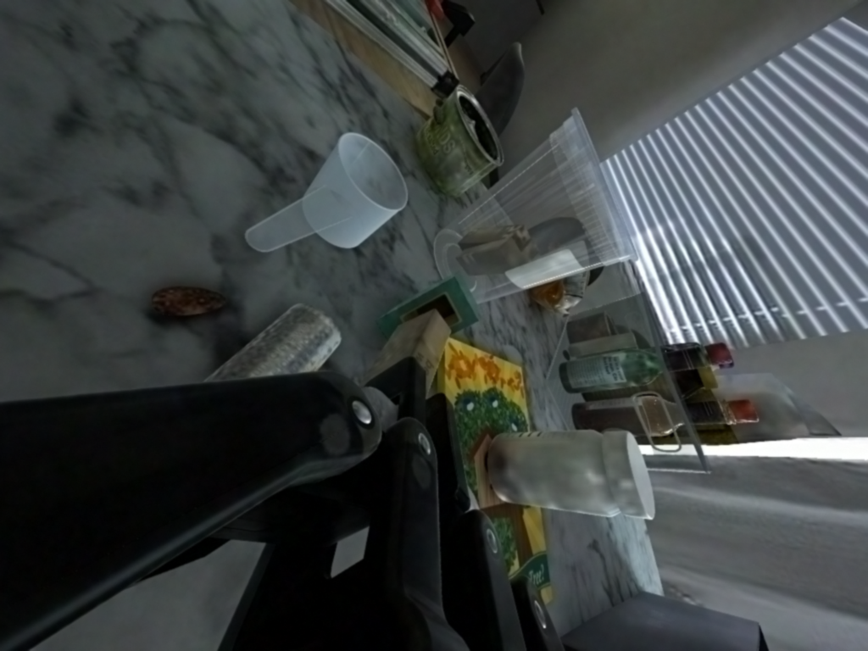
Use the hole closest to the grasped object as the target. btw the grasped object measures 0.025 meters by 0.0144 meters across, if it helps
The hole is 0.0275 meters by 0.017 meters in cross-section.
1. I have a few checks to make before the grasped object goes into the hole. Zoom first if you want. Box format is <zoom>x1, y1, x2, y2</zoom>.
<zoom>380, 270, 480, 370</zoom>
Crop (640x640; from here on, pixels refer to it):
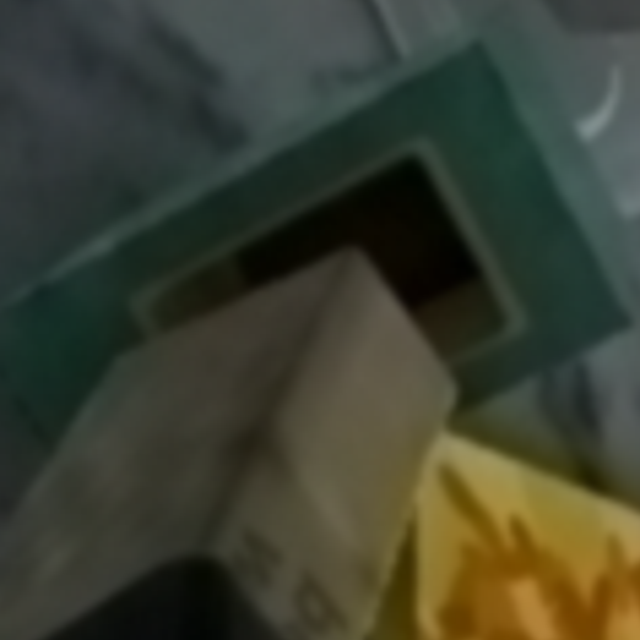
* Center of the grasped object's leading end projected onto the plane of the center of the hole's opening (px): (314, 323)
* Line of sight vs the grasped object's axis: 40.3 degrees
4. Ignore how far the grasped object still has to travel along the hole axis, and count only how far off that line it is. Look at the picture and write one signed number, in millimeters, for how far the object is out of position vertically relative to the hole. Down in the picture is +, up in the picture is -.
+1 mm
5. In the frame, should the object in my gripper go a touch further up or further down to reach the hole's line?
up
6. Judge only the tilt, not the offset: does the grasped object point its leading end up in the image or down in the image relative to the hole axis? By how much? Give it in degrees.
Up, 19.9 degrees
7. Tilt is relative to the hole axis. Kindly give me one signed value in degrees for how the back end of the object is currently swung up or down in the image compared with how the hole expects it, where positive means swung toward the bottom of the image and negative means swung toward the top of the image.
+19.9°
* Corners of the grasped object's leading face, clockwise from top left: (113, 354), (359, 239), (463, 387), (217, 485)
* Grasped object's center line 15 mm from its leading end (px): (221, 492)
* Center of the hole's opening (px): (324, 313)
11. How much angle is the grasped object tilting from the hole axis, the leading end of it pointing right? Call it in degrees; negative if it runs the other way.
7.9
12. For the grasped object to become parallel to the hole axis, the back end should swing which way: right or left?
Right
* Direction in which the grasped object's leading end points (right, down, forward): [0.27, -0.57, 0.78]
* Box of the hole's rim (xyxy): [142, 150, 512, 465]
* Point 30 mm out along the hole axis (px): (258, 417)
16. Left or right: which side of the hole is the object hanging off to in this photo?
left
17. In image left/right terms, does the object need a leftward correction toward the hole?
No
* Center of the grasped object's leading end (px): (283, 370)
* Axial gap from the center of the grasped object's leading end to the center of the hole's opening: 15 mm
